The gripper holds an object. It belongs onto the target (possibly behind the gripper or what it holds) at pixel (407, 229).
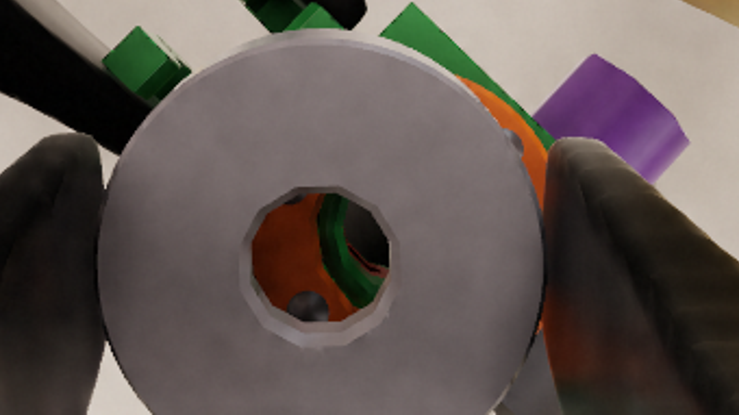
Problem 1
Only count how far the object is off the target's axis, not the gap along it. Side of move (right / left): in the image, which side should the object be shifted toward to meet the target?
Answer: Right

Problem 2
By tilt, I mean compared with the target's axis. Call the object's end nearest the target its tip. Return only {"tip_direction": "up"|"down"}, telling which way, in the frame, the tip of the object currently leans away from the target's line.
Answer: {"tip_direction": "up"}
